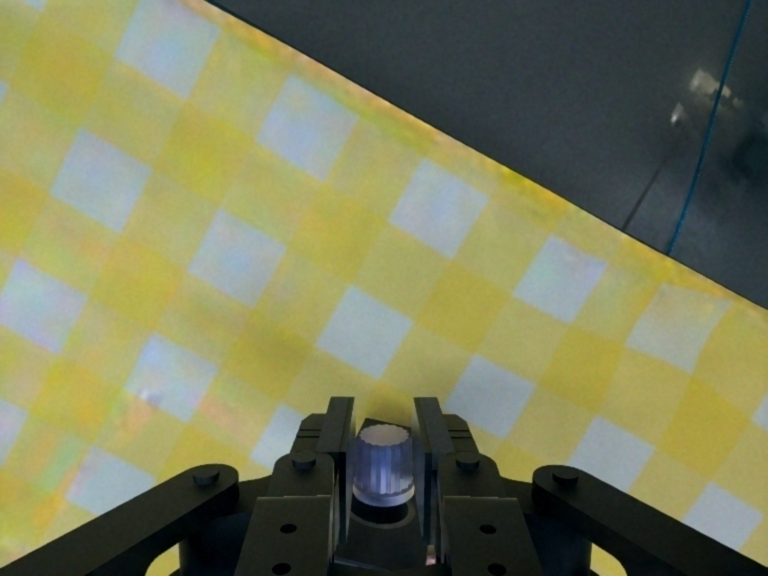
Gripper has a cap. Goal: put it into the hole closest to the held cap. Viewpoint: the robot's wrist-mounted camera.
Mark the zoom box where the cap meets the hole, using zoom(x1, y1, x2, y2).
zoom(300, 396, 480, 576)
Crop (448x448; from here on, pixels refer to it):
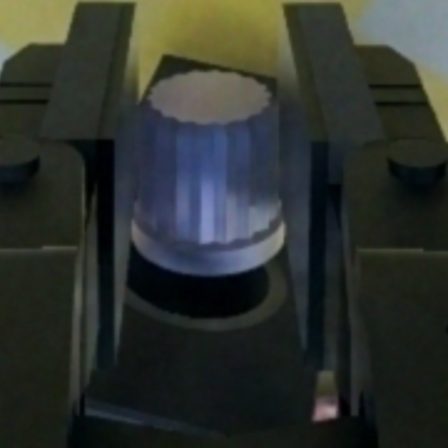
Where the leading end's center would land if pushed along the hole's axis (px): (198, 286)
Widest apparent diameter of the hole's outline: 157 px
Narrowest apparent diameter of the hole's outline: 87 px
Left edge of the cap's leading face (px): (133, 228)

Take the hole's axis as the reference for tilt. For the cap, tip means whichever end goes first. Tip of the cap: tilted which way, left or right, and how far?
9° to the right

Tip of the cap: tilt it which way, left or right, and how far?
9° to the left
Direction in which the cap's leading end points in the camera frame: [-0.01, 0.98, 0.18]
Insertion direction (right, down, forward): [-0.16, 0.97, 0.18]
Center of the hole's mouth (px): (193, 271)

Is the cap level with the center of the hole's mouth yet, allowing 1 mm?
No

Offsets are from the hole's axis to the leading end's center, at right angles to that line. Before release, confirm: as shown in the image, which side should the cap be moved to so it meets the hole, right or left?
Left

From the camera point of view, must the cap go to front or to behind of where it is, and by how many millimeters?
To behind, 2.8 mm

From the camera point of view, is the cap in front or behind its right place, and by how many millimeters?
In front, 2.8 mm
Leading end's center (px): (208, 232)
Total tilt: 9°
